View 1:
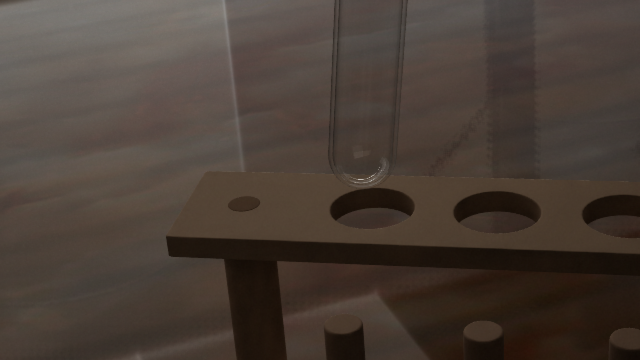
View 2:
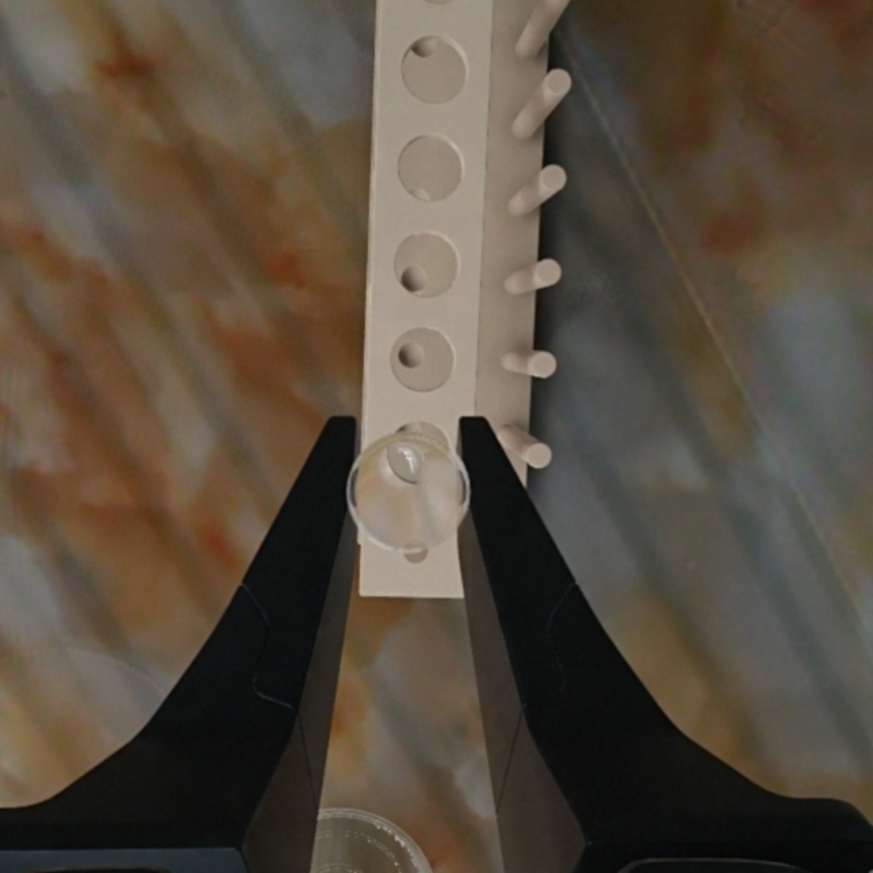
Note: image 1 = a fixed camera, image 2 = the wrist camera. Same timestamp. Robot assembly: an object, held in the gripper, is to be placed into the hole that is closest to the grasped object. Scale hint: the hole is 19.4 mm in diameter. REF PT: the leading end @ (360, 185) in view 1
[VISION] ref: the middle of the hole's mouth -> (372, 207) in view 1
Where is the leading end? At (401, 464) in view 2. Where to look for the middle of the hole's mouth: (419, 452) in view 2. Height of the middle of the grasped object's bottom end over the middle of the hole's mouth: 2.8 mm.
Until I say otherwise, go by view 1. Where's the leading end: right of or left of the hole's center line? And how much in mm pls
Left, 2.4 mm
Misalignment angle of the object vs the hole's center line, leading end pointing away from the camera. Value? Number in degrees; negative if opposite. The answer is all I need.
-1.1
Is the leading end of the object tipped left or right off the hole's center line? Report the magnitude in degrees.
Left, 6.2°
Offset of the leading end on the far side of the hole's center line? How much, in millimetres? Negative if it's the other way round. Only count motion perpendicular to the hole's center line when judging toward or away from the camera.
6.1
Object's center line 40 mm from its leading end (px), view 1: (369, 23)
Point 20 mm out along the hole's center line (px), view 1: (367, 129)
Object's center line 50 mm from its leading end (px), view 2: (402, 468)
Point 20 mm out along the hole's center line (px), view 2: (423, 460)
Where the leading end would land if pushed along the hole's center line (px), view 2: (401, 463)
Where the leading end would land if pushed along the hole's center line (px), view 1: (361, 196)
